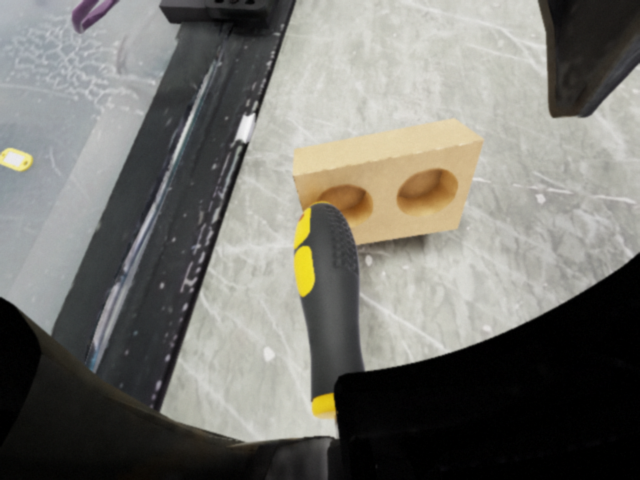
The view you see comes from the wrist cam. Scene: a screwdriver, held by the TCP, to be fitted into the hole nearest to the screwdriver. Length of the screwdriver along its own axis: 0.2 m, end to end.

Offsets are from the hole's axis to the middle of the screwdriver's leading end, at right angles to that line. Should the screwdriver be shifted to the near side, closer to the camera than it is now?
No

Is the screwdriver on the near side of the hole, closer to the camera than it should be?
Yes

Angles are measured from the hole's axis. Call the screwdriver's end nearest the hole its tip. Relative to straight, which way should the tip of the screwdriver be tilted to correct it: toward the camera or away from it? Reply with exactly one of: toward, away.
away

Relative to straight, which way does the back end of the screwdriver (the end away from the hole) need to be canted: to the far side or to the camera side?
Camera side

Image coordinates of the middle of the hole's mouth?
(344, 208)

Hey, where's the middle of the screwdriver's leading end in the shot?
(321, 211)

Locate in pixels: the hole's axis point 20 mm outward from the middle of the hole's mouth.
(348, 229)

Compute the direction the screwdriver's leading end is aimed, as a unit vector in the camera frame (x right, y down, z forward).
[-0.06, -0.71, 0.70]

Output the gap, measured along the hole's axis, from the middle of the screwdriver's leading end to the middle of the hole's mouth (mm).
3.0 mm

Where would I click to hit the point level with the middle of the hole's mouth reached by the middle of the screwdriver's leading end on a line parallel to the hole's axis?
(320, 208)
